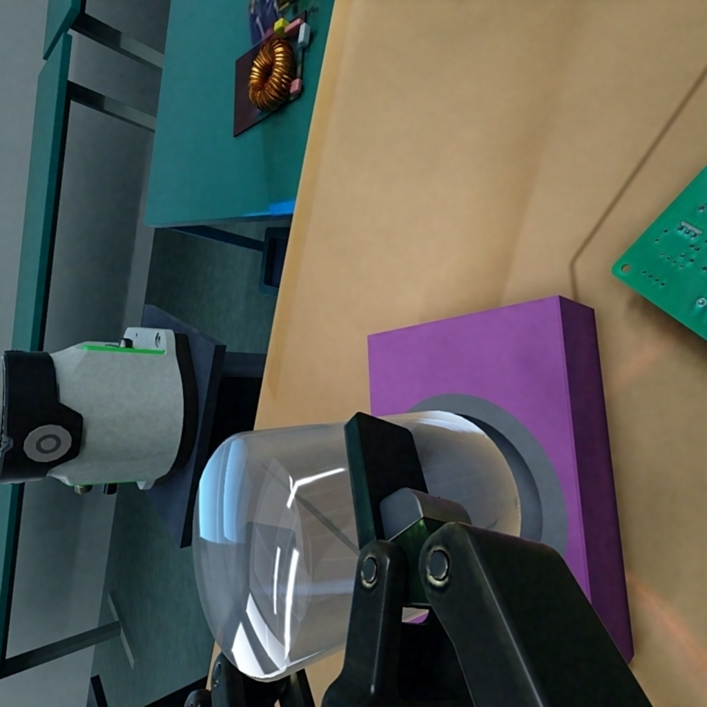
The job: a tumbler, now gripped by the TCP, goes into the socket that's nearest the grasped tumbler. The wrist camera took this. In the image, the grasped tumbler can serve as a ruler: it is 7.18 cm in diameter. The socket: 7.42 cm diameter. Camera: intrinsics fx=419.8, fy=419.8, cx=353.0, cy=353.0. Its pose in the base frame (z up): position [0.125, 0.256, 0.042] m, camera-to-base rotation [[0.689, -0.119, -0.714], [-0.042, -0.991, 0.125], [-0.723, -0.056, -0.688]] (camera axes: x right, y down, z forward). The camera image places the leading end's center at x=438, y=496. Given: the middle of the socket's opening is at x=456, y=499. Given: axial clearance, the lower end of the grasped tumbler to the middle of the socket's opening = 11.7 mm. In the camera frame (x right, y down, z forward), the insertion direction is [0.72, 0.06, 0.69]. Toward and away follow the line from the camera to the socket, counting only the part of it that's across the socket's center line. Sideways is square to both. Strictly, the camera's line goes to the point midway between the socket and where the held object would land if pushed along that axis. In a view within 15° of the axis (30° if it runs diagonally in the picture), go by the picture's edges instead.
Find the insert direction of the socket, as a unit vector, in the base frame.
[0.00, 0.00, -1.00]
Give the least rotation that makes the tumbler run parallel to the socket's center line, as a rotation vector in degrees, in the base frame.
[2, 0, 0]
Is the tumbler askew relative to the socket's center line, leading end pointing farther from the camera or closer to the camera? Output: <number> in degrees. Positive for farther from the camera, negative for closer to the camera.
0.9
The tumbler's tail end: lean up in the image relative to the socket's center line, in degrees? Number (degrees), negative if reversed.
1.3
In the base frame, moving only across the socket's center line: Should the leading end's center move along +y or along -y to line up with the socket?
-y
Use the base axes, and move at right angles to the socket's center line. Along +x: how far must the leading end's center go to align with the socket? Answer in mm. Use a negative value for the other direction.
1.0
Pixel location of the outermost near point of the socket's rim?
x=532, y=475
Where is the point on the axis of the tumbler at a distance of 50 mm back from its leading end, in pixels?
x=353, y=519
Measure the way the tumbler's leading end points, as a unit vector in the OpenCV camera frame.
[0.72, 0.08, 0.69]
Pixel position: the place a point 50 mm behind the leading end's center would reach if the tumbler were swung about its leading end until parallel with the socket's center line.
x=352, y=523
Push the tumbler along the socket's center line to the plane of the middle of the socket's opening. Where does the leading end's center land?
x=453, y=492
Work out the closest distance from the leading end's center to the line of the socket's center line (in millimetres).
3.0 mm
